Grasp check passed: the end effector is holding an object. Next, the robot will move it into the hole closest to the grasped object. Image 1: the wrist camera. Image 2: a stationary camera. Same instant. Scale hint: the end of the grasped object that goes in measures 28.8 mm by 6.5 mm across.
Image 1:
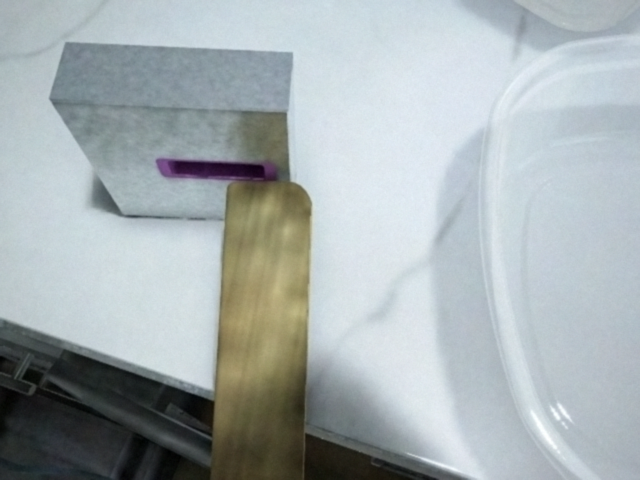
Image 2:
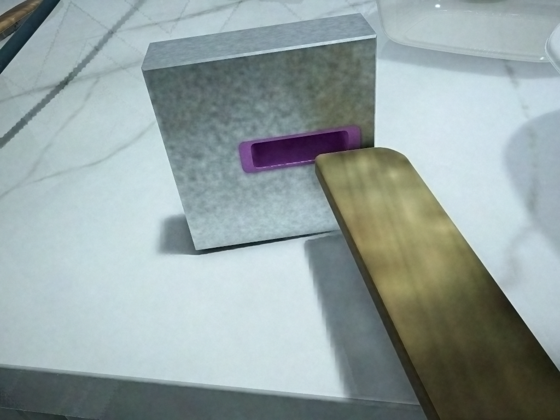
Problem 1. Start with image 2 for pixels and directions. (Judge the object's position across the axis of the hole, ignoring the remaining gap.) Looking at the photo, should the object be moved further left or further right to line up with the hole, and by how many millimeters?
Further left, 16.7 mm
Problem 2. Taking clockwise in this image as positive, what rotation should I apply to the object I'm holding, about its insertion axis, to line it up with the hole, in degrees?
-4°
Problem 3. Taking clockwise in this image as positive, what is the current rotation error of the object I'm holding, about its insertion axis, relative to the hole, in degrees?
+4°
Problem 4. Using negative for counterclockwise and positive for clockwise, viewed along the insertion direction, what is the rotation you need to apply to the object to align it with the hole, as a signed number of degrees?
-4°
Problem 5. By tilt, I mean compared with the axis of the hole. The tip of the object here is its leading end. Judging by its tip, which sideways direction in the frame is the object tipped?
Left
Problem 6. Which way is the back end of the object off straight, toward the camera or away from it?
Toward the camera, by 5°.
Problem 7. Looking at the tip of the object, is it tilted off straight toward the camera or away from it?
Away
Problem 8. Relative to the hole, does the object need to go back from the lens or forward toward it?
Forward toward the lens, 8.3 mm.
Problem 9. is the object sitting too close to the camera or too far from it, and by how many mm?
too far from the camera, 8.3 mm
